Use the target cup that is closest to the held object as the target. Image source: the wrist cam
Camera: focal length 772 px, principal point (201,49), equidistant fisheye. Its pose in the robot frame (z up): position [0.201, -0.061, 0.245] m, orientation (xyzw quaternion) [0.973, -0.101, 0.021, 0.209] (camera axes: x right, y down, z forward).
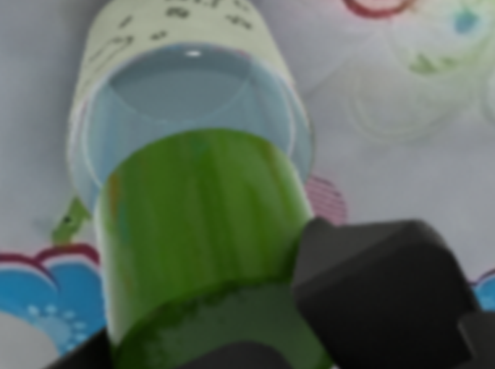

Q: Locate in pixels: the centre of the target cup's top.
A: (192,163)
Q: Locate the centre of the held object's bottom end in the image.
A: (199,209)
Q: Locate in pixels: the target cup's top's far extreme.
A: (205,255)
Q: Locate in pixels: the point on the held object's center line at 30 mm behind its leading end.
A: (222,302)
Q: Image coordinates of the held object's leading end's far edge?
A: (207,274)
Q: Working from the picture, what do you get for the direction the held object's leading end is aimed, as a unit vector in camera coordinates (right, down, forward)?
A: [-0.17, -0.54, 0.82]
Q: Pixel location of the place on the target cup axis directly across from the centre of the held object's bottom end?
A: (197,197)
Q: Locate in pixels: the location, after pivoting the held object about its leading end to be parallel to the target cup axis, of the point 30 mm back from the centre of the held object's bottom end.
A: (210,288)
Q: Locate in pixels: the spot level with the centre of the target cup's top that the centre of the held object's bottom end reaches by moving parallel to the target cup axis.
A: (194,175)
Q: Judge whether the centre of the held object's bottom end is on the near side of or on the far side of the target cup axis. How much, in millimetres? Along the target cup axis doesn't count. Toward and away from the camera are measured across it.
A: Far side, 3.7 mm
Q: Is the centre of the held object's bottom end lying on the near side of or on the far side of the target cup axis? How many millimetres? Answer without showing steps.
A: Far side, 3.7 mm
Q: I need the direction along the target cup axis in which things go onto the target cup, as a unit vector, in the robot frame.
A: [0.00, 0.00, -1.00]
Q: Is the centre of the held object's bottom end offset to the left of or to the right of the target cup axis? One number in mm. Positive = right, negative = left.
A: 0.2
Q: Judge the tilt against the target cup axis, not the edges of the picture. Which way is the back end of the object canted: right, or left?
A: It's canted right.
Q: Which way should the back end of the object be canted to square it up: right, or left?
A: It should be canted left.
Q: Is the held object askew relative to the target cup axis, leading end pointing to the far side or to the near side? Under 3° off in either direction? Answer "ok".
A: Near side
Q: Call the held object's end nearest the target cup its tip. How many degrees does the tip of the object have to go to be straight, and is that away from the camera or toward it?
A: 10°, away from the camera
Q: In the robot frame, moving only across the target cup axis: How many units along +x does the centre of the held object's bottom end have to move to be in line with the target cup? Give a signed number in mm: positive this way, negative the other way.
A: 0.1
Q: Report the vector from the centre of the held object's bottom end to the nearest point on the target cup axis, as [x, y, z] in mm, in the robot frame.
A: [0.1, 3.7, 0.0]
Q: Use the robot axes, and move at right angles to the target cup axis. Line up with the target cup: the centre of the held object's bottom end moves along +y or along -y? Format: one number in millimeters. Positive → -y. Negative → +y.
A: -3.7
